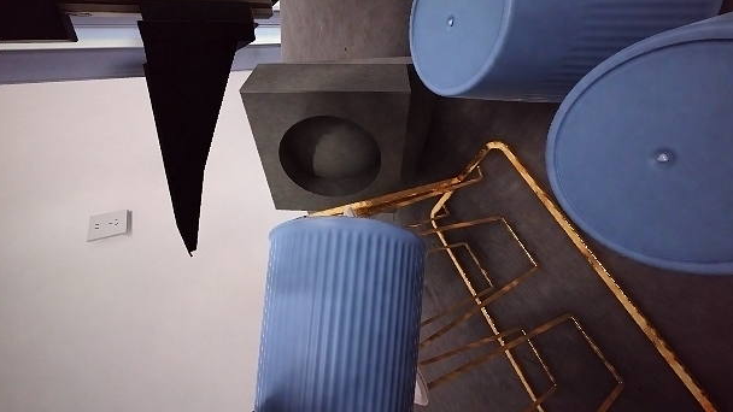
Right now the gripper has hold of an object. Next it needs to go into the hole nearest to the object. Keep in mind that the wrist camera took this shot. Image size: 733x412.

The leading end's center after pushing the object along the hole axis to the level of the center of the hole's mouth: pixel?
(357, 133)

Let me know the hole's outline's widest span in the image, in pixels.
103

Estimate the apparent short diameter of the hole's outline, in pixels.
80

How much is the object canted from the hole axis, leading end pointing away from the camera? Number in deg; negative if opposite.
-16

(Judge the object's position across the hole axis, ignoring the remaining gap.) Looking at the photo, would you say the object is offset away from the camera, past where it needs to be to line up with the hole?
No

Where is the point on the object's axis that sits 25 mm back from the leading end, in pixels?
(343, 295)

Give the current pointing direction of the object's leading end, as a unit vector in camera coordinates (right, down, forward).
[0.08, -0.88, 0.47]

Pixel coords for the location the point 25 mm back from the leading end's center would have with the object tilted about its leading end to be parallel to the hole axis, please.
(344, 290)

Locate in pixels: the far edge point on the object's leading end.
(341, 267)

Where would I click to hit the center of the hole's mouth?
(330, 161)

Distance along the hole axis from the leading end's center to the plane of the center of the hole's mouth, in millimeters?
109.8 mm

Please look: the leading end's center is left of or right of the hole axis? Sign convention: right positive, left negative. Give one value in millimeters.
19.5

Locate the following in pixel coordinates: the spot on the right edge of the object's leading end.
(424, 255)

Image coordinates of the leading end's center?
(348, 247)
